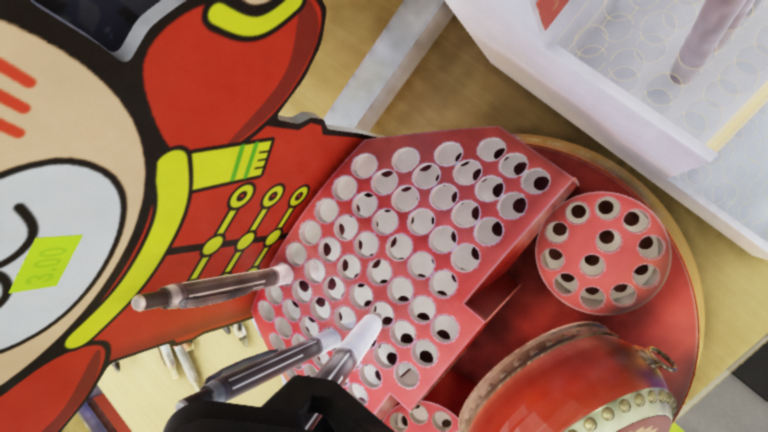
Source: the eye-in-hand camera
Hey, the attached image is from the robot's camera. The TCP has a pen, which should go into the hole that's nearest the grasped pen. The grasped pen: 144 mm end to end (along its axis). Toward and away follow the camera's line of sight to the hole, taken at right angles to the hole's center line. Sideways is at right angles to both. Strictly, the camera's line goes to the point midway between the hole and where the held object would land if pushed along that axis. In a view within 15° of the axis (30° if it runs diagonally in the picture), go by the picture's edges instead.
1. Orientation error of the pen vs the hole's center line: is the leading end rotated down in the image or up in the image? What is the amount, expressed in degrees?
Up, 8°
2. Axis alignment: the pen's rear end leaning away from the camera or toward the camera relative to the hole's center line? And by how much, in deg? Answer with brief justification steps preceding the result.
Leading end at (378, 315)
50 mm back along its center line: (349, 352)
If it were straight, that would be at (329, 343)
The difference has a component of 12.4 px toward the camera
At about 2.1 px/mm, that's 12.4 / 2.1 = 5.9 mm
Its rear end leans asin(5.9 / 50) = 7° that way, so its leading end points away from the camera
=> Toward, 7°
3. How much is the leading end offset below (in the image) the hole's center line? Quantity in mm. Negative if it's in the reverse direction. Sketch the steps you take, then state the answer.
Leading end at (378, 315), hole at (381, 314)
Gap along the axis ≈ 4.4 mm
Pushed straight in, it lands at (381, 313)
Its miss has a component of 0.4 px up in the image
Scale that way ≈ 1.97 px/mm
Offset = 0.4 / 1.97 = 0.2 mm
=> -0.2
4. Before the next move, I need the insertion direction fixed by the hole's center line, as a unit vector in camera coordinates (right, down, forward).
[0.39, -0.04, 0.92]
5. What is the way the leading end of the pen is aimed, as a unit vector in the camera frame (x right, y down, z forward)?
[0.22, -0.10, 0.97]
